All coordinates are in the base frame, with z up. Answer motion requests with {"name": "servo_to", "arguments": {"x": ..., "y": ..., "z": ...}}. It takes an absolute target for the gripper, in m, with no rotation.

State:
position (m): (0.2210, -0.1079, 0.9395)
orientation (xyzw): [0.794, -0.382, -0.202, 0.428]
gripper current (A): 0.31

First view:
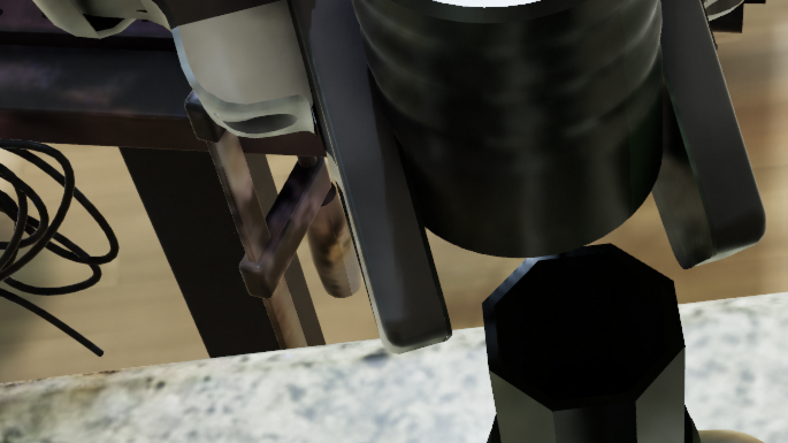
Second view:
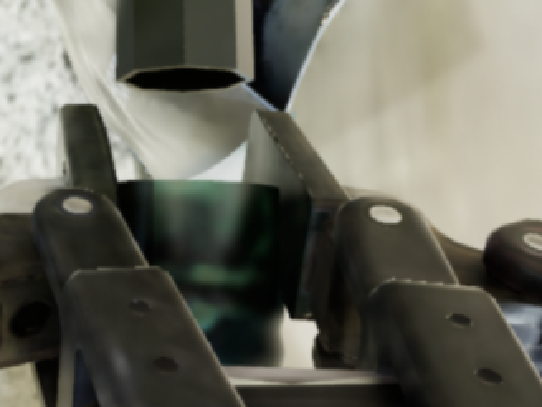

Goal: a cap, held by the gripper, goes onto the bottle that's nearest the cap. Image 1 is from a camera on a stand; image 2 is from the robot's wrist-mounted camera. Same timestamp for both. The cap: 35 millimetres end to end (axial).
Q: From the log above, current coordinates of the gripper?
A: (0.2210, -0.1079, 0.9395)
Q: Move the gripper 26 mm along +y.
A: {"name": "servo_to", "arguments": {"x": 0.2210, "y": -0.0819, "z": 0.9395}}
